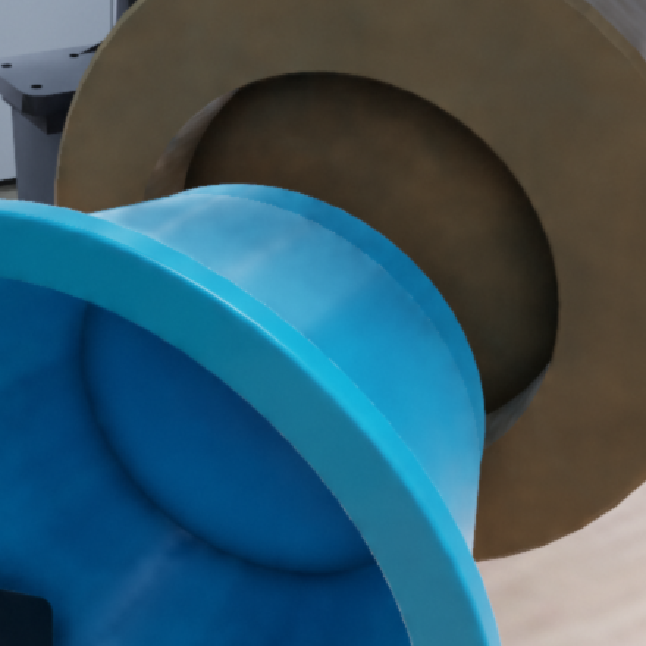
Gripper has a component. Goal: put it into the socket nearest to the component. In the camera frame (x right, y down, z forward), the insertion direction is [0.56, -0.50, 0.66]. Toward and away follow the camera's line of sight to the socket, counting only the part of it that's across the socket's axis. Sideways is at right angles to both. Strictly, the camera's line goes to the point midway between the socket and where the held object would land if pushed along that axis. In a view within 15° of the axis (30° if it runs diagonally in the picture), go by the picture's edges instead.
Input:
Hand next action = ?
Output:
Tilt the component's tail end 3° farther from the camera, pivoting on its leading end. Move the component 2.9 mm left and 2.5 mm closer to the camera. Then slide it straight in.
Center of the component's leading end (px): (257, 396)
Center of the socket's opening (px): (319, 298)
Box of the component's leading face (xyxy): [79, 182, 486, 573]
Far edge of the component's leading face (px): (156, 501)
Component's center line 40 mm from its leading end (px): (79, 592)
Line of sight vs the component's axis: 38°
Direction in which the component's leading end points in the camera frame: [0.53, -0.47, 0.70]
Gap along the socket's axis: 21.1 mm
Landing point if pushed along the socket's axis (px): (324, 323)
